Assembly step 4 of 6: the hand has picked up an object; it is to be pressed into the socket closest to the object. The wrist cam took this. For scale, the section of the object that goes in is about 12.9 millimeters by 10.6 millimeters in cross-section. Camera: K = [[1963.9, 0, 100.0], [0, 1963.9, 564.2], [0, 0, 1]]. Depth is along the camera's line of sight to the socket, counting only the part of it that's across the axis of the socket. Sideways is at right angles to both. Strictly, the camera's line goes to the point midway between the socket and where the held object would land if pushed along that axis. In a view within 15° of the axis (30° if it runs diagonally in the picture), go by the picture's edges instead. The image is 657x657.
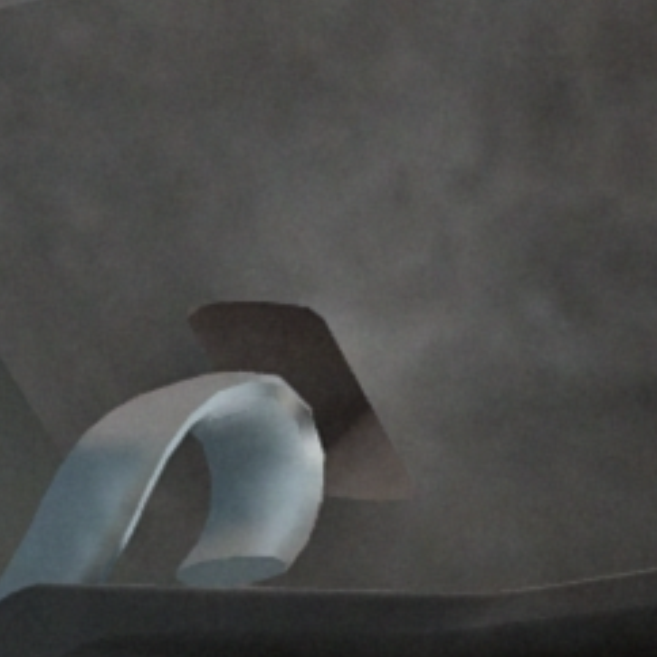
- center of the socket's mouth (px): (299, 402)
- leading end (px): (248, 400)
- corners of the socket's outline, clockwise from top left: (177, 302), (314, 300), (425, 505), (286, 491)
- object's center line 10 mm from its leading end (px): (176, 526)
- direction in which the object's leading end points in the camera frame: [0.46, -0.78, 0.41]
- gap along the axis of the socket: 1 mm
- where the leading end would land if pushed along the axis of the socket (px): (255, 393)

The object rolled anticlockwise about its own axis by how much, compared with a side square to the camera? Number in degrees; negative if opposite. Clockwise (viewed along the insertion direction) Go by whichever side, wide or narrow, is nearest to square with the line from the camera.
-28

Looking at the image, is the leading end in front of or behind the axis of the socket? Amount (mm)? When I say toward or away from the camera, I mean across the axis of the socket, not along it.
3 mm behind

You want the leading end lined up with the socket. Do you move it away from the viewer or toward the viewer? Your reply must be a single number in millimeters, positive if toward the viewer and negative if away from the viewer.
3

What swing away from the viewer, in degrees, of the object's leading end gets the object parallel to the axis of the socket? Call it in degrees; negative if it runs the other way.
-2

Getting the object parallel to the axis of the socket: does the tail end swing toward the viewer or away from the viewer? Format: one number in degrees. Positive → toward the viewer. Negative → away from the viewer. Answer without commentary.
-2

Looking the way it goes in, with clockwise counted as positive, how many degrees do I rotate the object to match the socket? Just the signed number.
+8

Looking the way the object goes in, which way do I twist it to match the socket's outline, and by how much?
Clockwise, 8°

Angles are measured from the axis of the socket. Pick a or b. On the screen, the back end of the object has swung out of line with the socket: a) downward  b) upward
a

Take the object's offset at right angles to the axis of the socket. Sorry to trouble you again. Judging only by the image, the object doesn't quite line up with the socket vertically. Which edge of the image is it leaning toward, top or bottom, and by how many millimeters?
Top, 2 mm

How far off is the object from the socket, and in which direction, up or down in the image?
2 mm up
